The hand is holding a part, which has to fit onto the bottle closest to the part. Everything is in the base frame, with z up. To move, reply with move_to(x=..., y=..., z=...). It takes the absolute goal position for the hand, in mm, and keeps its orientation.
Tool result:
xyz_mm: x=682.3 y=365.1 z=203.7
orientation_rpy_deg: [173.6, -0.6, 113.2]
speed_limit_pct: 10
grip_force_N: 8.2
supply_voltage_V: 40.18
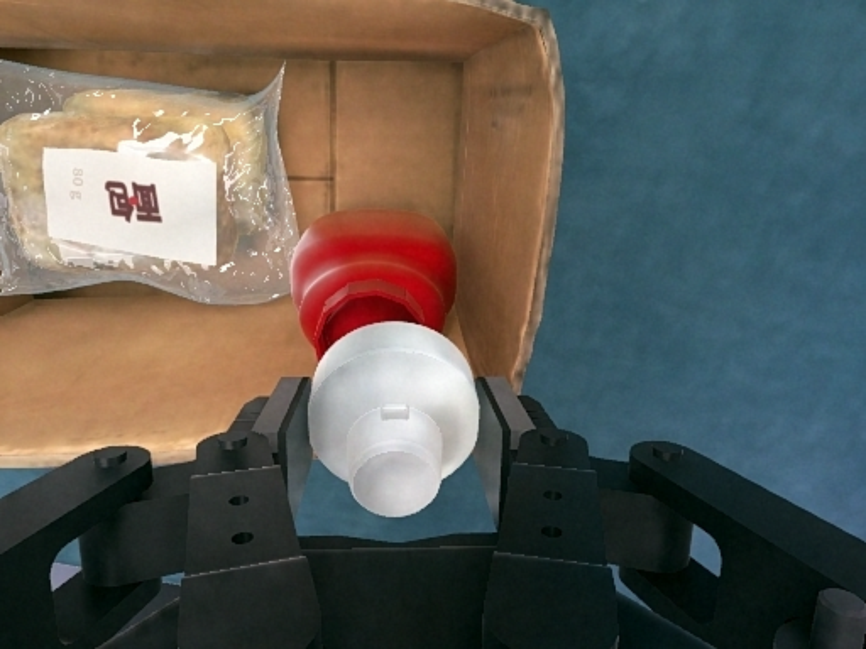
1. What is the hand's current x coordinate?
682.3 mm
